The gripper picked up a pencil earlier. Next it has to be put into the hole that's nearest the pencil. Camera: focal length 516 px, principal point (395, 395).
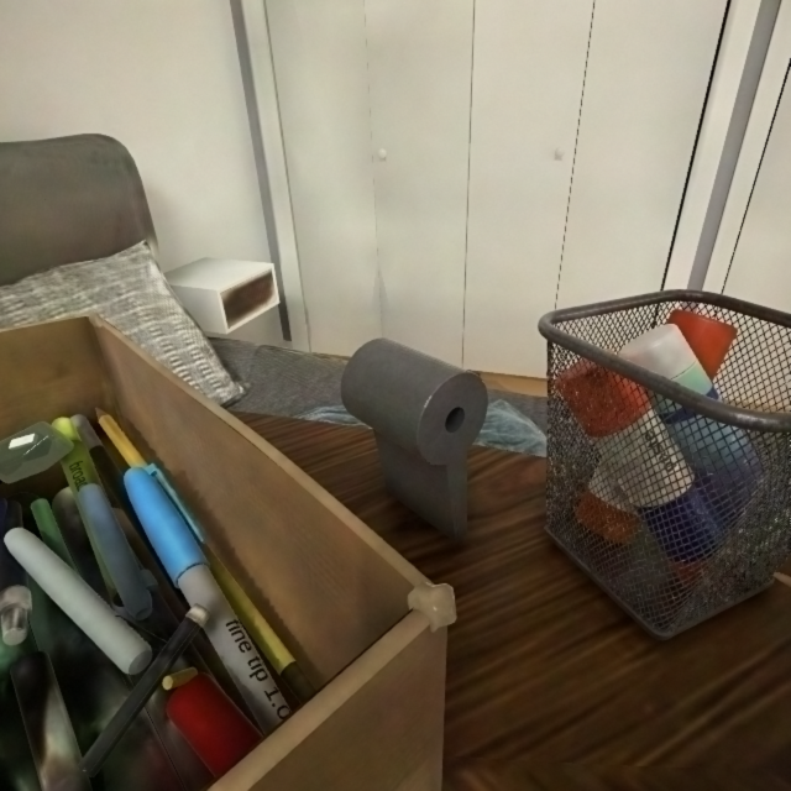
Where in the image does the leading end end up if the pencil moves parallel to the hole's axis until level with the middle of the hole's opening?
(459, 416)
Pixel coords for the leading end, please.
(773, 573)
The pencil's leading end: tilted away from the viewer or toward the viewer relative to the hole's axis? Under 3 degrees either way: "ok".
toward
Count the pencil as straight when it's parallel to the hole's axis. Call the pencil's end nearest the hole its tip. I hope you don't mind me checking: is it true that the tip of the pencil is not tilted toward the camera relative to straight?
No
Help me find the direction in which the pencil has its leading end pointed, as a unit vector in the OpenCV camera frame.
[-0.77, -0.38, 0.51]
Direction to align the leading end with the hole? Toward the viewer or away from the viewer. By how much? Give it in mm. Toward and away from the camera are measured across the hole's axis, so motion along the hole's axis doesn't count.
2 mm toward
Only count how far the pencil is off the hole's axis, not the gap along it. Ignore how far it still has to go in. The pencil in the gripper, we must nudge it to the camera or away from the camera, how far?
To the camera, 2 mm.
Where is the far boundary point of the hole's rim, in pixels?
(462, 423)
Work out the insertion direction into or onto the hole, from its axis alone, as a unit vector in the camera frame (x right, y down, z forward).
[-0.64, -0.34, 0.69]
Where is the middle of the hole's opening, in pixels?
(455, 419)
